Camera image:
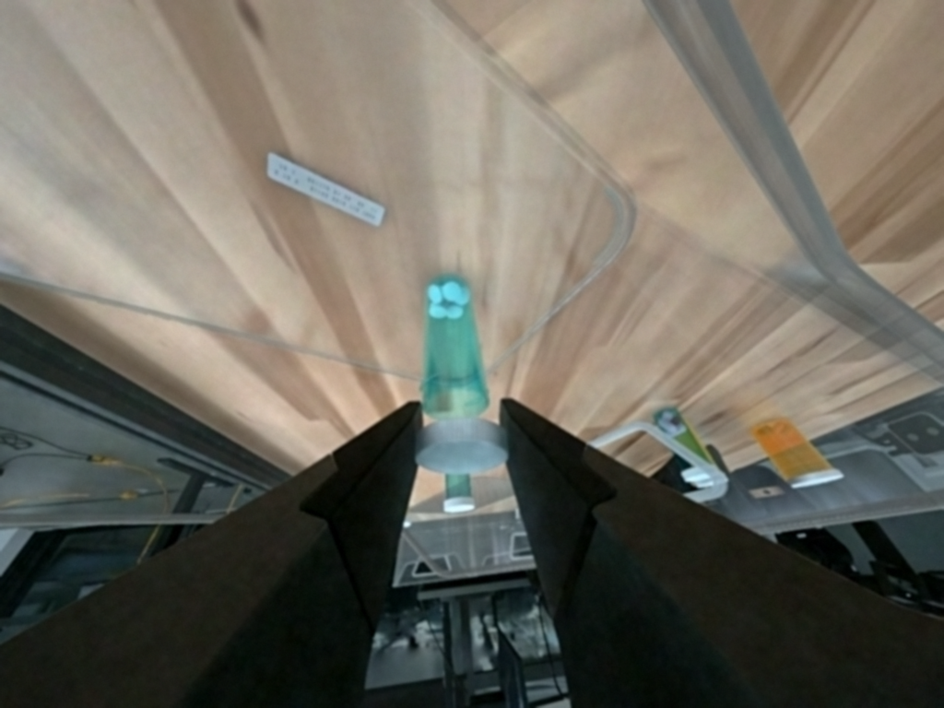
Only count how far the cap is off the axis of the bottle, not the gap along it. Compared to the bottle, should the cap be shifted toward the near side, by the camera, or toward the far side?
Toward the far side, 5 mm.
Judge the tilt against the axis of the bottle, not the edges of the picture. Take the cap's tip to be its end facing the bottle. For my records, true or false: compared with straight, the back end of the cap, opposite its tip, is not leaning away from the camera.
True
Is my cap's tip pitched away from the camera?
Yes.
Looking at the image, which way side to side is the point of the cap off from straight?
Right
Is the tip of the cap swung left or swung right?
It's swung right.
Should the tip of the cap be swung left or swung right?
It should be swung left.
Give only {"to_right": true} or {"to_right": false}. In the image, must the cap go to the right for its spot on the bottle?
{"to_right": false}
